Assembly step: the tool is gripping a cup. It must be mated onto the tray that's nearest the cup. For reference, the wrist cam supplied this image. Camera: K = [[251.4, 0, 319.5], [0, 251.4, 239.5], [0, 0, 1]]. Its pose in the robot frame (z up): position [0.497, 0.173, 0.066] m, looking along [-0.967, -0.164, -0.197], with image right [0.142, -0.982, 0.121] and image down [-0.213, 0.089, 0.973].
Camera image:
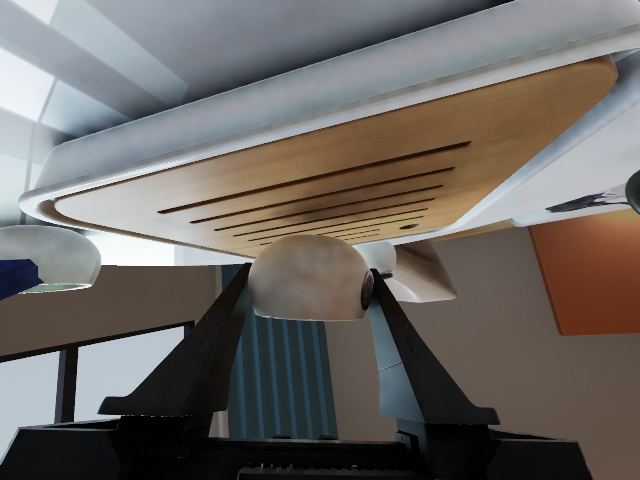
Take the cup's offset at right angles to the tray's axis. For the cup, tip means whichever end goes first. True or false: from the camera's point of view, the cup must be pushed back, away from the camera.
True
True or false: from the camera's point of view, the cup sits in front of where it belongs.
True
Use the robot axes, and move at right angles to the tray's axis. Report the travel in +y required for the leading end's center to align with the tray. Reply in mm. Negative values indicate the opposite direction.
-14
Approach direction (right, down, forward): [-0.12, -0.97, 0.20]
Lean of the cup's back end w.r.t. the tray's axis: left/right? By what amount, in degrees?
Left, 9 deg
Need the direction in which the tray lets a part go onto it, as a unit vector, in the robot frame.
[0.00, 0.00, -1.00]
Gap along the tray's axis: 14 mm
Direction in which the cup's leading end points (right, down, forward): [0.04, -0.98, 0.22]
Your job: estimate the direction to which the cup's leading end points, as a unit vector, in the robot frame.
[0.01, -0.16, -0.99]
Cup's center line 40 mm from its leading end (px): (309, 314)
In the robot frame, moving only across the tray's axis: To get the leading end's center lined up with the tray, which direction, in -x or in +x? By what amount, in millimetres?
-x, 14 mm
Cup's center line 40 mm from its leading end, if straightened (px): (321, 314)
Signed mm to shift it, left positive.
-11 mm
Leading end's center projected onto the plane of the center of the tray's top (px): (309, 218)
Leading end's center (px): (312, 242)
